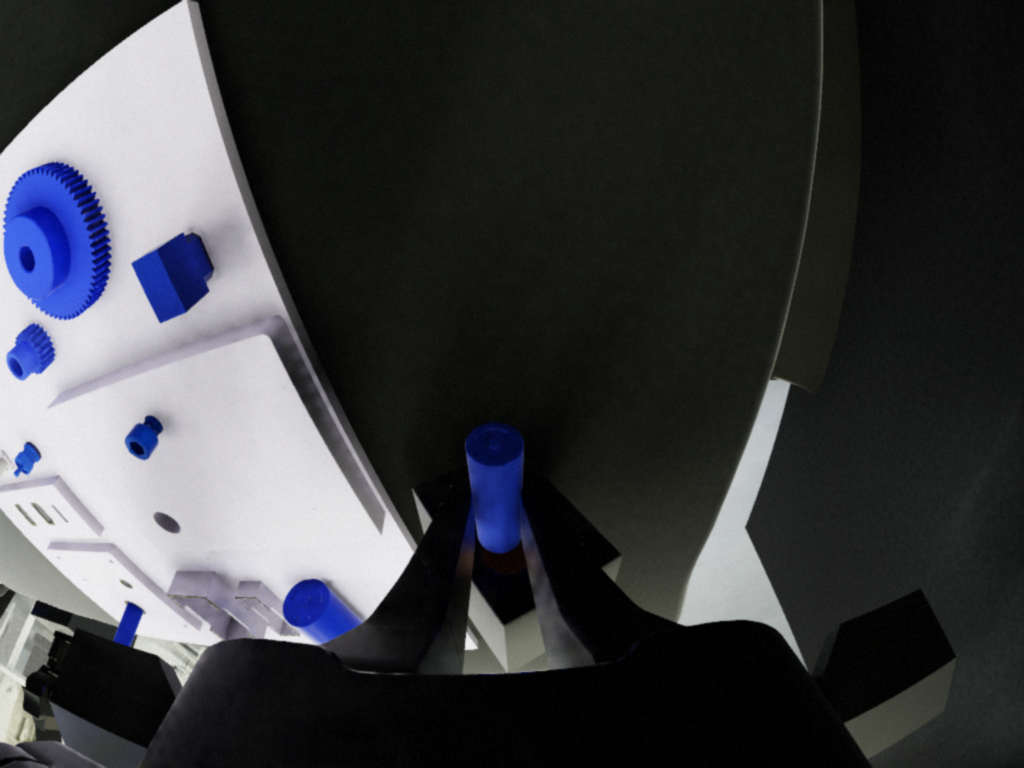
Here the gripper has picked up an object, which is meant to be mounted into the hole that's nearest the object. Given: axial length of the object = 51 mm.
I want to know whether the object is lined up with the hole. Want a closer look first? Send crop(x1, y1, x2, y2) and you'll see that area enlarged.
crop(380, 410, 610, 640)
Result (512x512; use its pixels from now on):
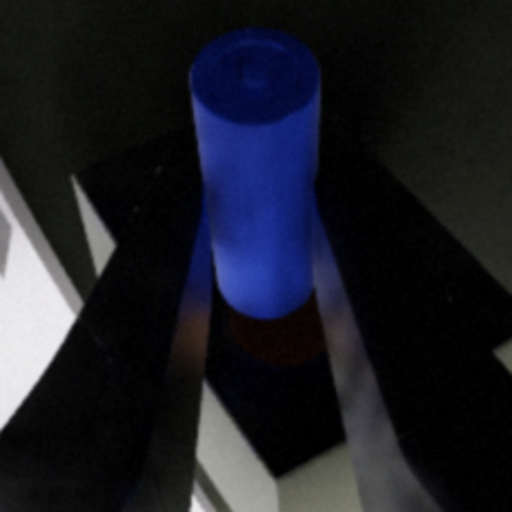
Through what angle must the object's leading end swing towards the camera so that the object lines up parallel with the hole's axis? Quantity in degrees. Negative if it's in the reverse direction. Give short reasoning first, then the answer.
If it were straight, the object would be seen about 36° from end-on
It's seen about 27° from end-on
Its back end leans 36 - 27 = 9° closer to the camera, so its leading end points farther from the camera
Answer: 9
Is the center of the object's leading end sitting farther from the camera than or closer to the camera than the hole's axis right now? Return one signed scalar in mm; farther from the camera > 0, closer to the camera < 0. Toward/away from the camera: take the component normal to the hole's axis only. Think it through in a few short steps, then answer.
Leading end at [266, 280], hole at [286, 318]
Gap along the axis ≈ 2.0 mm
Pushed straight in, it lands at [266, 288]
Its miss has a component of 31.3 px farther from the camera
Scale that way ≈ 5.37 px/mm
Offset = 31.3 / 5.37 = 5.8 mm
Answer: 5.8
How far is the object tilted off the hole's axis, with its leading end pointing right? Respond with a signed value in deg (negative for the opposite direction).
-1
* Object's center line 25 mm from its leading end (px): [262, 194]
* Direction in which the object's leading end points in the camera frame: [0.00, 0.72, 0.69]
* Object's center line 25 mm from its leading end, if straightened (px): [258, 171]
